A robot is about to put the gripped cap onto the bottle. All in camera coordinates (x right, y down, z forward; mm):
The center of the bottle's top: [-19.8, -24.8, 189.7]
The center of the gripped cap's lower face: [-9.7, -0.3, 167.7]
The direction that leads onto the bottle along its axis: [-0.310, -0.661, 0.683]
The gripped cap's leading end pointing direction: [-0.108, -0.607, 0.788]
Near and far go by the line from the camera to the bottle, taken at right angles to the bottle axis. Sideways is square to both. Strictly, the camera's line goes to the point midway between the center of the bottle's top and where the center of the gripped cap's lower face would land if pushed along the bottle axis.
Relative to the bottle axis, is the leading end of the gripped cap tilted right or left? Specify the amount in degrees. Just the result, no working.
Right, 9.9°
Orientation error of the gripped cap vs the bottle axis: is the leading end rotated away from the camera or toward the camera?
Away
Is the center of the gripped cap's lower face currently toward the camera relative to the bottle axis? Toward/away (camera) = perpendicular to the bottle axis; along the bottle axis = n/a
No
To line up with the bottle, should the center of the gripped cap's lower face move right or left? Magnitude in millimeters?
Right, 1.1 mm
